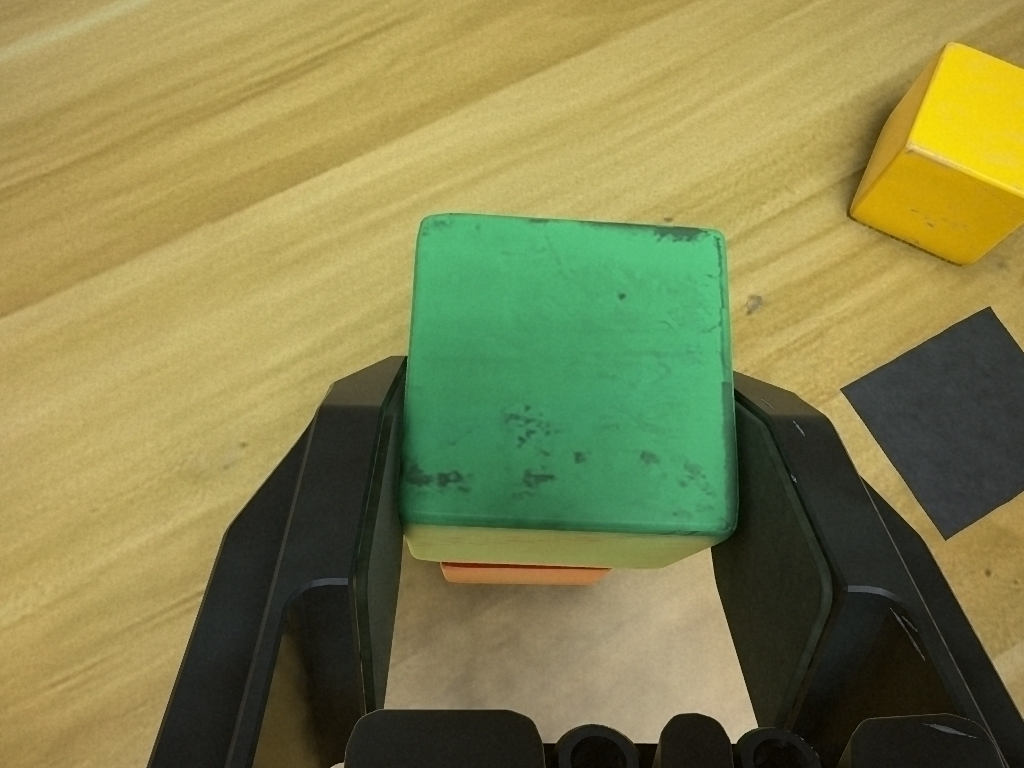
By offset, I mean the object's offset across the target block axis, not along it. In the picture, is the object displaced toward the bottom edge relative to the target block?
Yes

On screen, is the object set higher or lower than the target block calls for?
lower

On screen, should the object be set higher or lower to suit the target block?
higher

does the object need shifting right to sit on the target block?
yes
